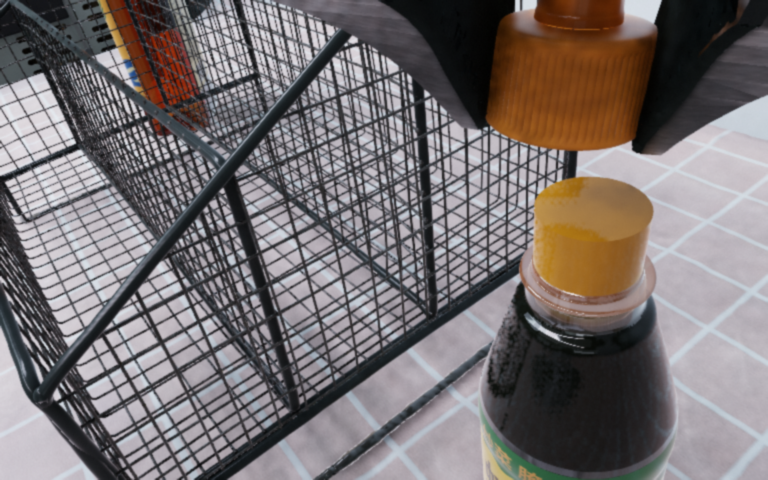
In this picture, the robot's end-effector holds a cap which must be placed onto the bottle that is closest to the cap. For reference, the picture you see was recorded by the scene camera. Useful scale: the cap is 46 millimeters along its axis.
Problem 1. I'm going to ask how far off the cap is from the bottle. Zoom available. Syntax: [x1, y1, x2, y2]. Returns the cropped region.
[438, 0, 768, 330]
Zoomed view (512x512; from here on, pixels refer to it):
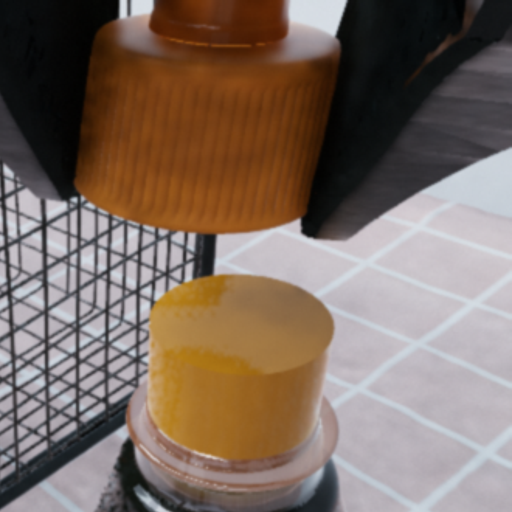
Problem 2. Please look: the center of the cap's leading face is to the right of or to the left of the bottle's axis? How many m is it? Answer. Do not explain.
left, 0.0077 m
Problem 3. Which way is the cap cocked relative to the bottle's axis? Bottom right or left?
left
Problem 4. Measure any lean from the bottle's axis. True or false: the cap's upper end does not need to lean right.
true
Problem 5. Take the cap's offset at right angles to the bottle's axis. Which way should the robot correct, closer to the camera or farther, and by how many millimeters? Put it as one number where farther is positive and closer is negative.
-1.8 mm
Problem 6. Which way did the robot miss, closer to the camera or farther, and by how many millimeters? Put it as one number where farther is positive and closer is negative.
+1.8 mm
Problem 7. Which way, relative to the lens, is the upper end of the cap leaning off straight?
Away from the lens
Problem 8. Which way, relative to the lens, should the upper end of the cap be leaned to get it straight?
Toward the lens
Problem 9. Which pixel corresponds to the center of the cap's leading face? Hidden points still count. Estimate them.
(190, 186)
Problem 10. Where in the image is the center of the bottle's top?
(238, 321)
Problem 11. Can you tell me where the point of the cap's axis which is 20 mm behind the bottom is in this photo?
(215, 33)
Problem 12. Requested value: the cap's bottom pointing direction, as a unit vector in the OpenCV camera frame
[0.01, 0.84, 0.54]
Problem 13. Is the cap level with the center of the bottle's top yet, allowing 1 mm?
no
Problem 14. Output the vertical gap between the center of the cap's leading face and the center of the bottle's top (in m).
0.0204 m
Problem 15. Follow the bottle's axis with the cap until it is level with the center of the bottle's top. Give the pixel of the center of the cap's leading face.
(184, 311)
